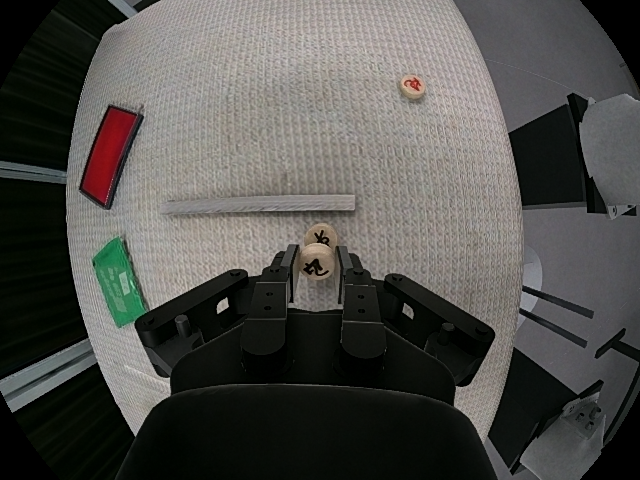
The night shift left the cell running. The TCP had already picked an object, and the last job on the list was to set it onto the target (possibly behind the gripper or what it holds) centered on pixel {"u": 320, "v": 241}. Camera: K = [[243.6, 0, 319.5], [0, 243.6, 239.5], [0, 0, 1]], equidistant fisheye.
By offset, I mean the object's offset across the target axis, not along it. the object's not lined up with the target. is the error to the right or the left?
to the left
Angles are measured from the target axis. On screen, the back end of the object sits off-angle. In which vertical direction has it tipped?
Down
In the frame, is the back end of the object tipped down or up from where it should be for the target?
down
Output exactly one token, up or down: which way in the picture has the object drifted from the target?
down
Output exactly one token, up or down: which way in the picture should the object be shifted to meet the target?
up
